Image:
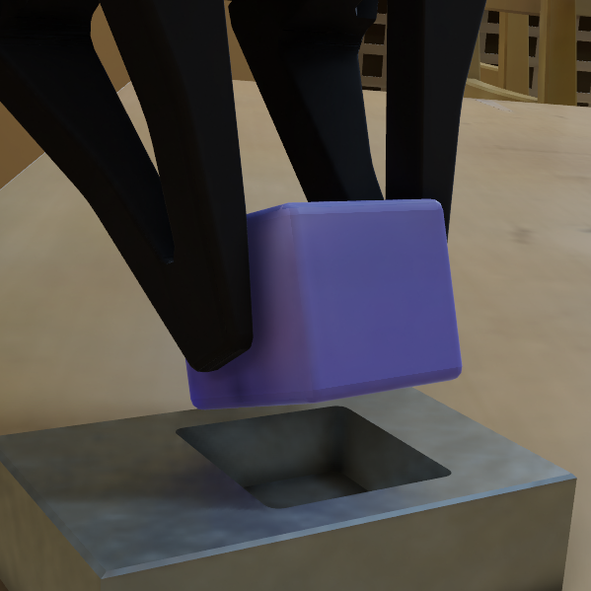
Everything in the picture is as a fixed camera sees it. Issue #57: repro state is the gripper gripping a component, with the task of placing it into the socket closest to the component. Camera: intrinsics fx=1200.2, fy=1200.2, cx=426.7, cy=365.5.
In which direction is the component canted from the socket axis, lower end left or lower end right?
right

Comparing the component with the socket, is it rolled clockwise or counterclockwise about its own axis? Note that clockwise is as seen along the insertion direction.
counterclockwise

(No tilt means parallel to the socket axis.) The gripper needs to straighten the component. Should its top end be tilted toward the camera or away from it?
toward

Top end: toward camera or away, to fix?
toward

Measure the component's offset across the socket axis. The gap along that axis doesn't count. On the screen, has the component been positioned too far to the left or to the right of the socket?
It has been positioned too far to the right.

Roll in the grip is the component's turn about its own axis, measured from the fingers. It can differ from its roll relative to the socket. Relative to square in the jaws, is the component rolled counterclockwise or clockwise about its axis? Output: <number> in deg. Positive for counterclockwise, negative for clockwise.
8

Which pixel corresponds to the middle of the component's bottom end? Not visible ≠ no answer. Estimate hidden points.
(326, 395)

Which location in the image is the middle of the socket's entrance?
(311, 451)

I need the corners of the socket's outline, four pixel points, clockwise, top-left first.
(171, 429), (342, 404), (456, 474), (271, 510)

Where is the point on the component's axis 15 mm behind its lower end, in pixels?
(313, 292)

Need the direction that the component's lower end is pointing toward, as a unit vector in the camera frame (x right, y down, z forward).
[0.12, 0.99, 0.03]

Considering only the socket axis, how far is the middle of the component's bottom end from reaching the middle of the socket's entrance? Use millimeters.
8.7 mm

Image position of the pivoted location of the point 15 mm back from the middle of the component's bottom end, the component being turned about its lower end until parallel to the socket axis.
(333, 295)

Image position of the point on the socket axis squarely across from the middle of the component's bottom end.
(314, 395)

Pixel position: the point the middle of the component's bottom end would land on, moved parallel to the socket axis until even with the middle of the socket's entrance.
(323, 450)

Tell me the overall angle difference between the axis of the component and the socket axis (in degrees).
20
